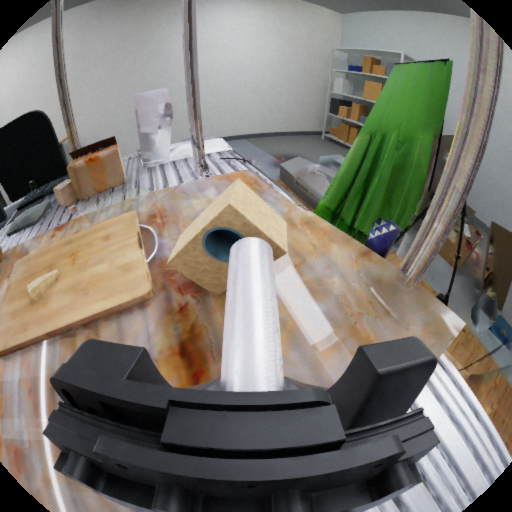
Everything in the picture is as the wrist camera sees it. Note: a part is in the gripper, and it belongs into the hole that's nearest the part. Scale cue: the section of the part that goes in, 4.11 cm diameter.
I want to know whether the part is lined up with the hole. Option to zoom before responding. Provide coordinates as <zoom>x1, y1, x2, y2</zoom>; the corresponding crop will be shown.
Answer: <zoom>110, 150, 350, 390</zoom>
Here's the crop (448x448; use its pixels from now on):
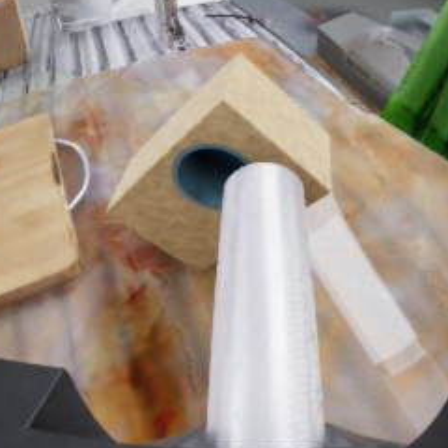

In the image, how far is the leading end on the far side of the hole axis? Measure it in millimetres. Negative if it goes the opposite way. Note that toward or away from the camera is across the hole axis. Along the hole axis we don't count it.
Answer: -9.1

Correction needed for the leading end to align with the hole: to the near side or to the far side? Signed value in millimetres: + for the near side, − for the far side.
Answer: -9.1

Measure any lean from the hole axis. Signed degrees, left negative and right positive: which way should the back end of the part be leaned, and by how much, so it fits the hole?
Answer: -6°

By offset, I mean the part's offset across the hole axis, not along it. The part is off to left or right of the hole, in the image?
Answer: Right

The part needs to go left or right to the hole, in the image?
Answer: Left

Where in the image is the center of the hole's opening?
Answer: [214, 178]

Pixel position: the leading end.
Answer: [263, 191]

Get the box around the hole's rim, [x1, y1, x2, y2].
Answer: [177, 148, 251, 205]

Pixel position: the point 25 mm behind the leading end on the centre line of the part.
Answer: [263, 228]

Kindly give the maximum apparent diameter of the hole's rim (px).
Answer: 76

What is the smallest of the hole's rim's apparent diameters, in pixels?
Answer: 56

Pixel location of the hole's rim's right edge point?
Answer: [251, 186]

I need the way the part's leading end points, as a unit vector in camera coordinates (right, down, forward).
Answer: [-0.02, -0.71, 0.71]

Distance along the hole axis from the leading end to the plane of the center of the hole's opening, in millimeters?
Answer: 12.0 mm

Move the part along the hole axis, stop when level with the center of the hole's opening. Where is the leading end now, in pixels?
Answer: [265, 176]

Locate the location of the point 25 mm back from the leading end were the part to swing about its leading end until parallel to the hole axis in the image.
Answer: [258, 227]
